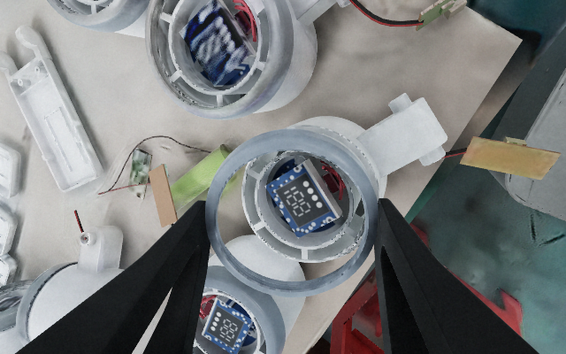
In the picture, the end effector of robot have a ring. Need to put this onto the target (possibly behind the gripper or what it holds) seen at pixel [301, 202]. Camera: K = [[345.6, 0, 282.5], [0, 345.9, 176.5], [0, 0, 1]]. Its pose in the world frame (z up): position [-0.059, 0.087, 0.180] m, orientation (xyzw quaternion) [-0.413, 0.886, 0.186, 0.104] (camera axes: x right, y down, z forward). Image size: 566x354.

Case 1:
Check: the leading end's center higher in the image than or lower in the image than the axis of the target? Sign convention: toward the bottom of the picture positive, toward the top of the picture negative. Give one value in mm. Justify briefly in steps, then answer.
Leading end at (291, 211), target at (301, 202)
Gap along the axis ≈ 10.8 mm
Pushed straight on, it lands at (300, 202)
Its miss has a component of 0.1 px toward the bottom of the picture
Scale that way ≈ 2.45 px/mm
Offset = 0.1 / 2.45 = 0.0 mm
Final answer: 0.0
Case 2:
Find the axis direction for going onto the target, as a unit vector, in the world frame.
[0.00, 0.00, -1.00]
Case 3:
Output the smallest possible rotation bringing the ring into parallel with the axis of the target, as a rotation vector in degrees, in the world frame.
[-11, 12, 0]
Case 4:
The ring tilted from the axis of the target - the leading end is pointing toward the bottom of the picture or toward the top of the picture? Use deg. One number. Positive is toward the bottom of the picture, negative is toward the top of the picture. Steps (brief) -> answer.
Leading end at (291, 211)
10 mm back along its center line: (290, 223)
If it were straight, that would be at (281, 221)
The difference has a component of 0.6 px toward the bottom of the picture
At about 2.81 px/mm, that's 0.6 / 2.81 = 0.2 mm
Its rear end leans asin(0.2 / 10) = 1° that way, so its leading end points toward the top of the picture
Final answer: -1
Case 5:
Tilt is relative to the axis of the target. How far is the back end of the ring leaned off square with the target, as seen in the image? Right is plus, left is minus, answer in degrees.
16°
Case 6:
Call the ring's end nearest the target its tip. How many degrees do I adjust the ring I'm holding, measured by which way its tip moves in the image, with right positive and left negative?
16°
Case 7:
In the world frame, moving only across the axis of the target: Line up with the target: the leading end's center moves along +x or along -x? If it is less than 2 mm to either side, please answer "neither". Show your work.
Move right ≈ 0.4 mm, along [-0.68, -0.74, 0.00]
Move toward the bottom of the picture ≈ -0.1 mm, along [-0.74, 0.68, 0.00]
x: 0.4 × -0.68 + -0.1 × -0.74 = -0.2 mm
Final answer: neither
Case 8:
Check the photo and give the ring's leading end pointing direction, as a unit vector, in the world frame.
[0.21, 0.19, -0.96]
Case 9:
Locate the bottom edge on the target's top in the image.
(300, 263)
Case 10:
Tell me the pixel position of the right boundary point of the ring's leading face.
(376, 213)
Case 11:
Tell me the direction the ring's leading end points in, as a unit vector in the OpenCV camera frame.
[0.06, -0.28, 0.96]
